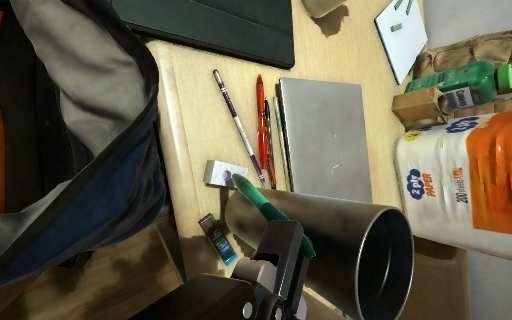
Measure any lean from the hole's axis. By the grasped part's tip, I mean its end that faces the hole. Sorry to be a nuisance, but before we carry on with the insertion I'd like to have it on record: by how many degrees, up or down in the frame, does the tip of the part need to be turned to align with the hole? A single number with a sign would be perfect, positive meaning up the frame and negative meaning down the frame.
-14°

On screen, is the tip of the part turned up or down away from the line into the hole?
up

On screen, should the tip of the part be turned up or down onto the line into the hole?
down

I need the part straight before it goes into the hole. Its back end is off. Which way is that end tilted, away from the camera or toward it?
Toward the camera.
